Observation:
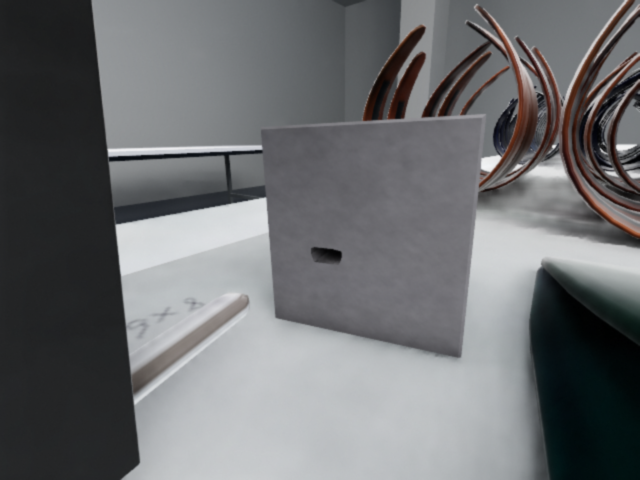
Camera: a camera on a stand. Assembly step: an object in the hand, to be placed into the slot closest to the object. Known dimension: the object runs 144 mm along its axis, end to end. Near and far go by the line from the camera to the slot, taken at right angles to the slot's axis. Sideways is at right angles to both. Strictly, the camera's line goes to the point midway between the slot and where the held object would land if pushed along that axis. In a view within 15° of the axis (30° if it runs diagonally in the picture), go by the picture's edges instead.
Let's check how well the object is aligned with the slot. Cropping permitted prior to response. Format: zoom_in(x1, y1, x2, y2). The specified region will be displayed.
zoom_in(40, 160, 340, 460)
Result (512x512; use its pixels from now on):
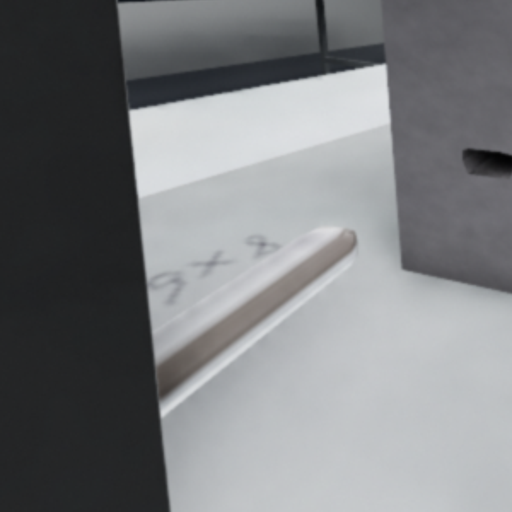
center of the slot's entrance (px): (488,163)
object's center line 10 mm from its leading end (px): (270,290)
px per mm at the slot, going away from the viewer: 5.3
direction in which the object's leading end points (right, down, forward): [0.47, -0.34, 0.82]
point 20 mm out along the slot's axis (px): (427,211)
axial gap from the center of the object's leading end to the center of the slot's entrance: 34.7 mm
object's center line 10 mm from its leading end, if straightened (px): (273,285)
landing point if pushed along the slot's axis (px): (473,148)
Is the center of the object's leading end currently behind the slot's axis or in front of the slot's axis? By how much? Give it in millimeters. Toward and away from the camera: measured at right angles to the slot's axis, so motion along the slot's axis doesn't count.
0.6 mm behind
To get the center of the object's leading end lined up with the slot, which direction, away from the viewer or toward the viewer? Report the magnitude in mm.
0.6 mm toward
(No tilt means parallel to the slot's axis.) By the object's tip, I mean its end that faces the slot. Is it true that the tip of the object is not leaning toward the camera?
No
